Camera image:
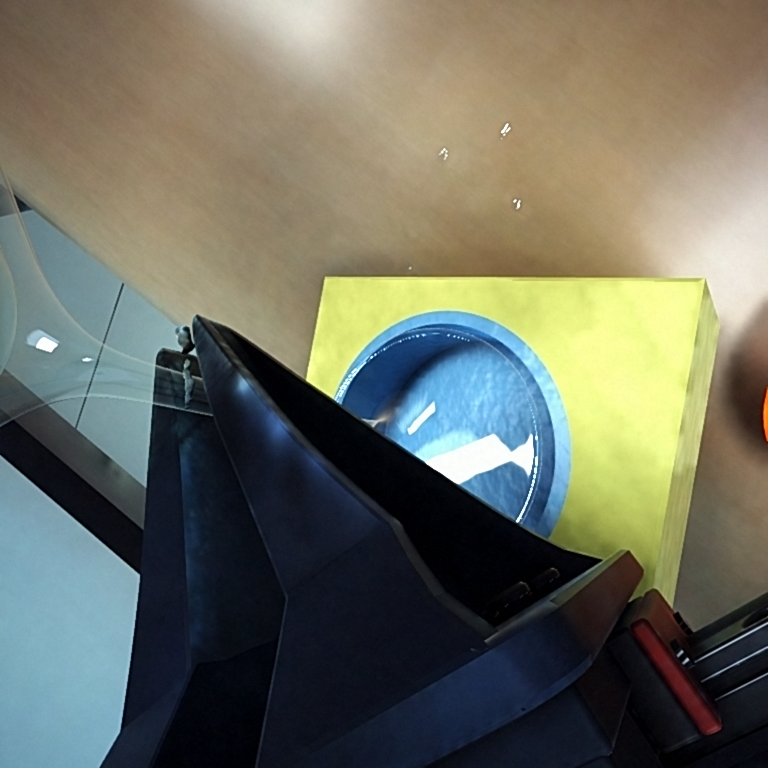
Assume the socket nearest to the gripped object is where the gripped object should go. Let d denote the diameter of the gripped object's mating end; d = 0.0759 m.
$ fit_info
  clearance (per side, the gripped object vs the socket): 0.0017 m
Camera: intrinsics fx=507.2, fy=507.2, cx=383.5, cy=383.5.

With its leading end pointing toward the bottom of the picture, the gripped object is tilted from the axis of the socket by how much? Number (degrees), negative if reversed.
5
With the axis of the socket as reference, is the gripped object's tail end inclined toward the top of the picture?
yes
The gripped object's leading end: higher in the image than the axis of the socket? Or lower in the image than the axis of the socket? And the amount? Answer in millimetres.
0.2 mm lower
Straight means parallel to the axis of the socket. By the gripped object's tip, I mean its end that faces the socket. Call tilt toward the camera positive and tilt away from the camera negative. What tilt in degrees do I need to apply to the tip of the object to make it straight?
+3°
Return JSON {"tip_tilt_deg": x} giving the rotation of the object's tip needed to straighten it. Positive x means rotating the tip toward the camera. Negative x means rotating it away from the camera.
{"tip_tilt_deg": 3}
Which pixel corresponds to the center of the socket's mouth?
(427, 448)
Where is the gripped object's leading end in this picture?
(418, 448)
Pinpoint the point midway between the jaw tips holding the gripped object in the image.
(198, 345)
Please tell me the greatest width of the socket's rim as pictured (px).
259
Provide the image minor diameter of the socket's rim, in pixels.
221
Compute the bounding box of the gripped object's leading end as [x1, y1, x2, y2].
[322, 330, 543, 580]
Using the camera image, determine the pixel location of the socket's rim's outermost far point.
(333, 444)
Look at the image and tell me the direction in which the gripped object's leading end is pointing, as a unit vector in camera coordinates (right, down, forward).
[0.54, 0.21, 0.81]
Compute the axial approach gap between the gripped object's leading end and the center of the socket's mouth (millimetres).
4.5
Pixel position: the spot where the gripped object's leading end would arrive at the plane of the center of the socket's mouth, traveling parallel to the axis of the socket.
(426, 448)
